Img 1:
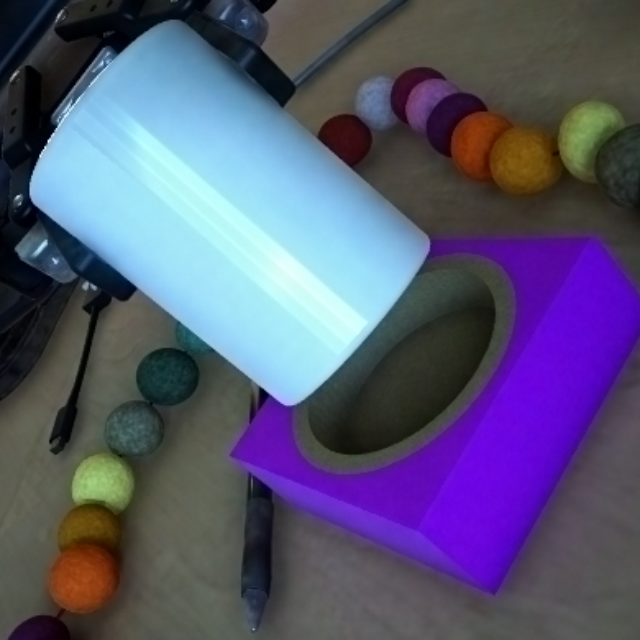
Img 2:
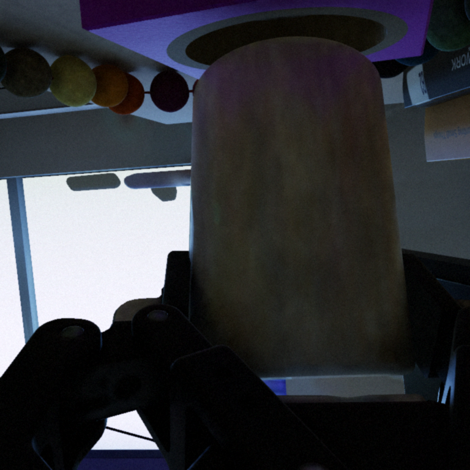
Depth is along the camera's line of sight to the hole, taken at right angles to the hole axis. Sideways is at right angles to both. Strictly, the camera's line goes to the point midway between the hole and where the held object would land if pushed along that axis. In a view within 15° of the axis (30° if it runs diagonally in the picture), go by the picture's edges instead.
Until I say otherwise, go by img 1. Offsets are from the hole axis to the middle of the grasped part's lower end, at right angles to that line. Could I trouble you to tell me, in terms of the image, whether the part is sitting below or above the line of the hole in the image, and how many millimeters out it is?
Below, 0.7 mm
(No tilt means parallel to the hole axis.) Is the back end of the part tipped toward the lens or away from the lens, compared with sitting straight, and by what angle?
Away from the lens, 24°
